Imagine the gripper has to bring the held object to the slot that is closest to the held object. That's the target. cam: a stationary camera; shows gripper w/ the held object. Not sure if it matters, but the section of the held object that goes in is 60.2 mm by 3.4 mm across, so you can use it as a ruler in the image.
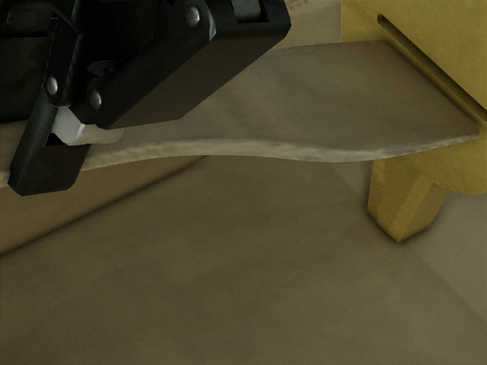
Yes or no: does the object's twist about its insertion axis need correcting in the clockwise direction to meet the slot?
Yes

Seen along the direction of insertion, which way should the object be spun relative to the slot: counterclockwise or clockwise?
It should be spun clockwise.

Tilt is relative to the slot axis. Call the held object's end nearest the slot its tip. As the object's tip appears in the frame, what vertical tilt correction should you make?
Tip tilted up

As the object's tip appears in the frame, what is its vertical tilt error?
Tip tilted down

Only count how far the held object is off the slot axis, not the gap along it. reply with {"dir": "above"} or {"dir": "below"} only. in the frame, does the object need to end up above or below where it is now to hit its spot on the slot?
{"dir": "above"}

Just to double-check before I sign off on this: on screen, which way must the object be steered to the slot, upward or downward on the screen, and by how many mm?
Upward, 7.0 mm

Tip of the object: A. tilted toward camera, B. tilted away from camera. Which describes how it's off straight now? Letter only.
B

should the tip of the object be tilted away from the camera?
no

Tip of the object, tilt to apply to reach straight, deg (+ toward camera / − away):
11°

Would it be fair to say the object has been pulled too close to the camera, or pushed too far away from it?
pushed
